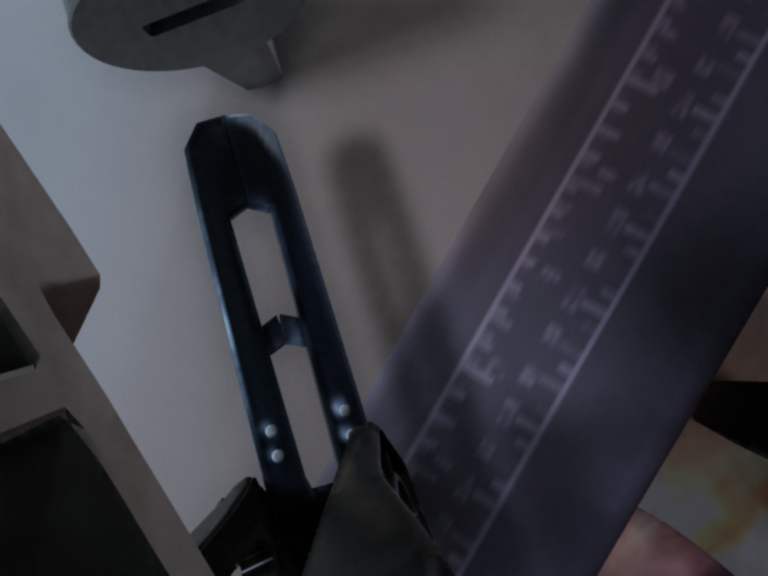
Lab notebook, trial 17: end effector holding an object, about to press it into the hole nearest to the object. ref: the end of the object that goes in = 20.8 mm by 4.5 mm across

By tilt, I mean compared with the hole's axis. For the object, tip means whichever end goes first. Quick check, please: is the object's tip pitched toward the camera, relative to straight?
No
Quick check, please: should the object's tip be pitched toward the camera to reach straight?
Yes
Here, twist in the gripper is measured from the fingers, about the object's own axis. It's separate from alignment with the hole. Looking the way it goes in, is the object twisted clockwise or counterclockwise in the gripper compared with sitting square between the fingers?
It's twisted clockwise in the gripper.
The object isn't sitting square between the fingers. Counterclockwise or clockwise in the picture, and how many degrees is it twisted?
Clockwise, 27°
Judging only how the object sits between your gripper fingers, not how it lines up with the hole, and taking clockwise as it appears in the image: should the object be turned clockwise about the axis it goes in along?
No
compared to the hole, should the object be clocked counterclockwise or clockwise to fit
counterclockwise
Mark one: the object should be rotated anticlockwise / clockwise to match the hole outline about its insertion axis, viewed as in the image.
anticlockwise
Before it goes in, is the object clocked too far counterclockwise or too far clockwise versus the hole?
clockwise
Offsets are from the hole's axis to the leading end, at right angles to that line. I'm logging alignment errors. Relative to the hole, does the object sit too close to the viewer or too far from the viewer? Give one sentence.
It sits too far from the viewer.
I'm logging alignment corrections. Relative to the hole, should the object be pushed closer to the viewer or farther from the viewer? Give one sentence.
It should be pushed closer to the viewer.
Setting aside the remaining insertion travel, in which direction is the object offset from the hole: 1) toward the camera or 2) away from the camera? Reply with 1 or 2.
2
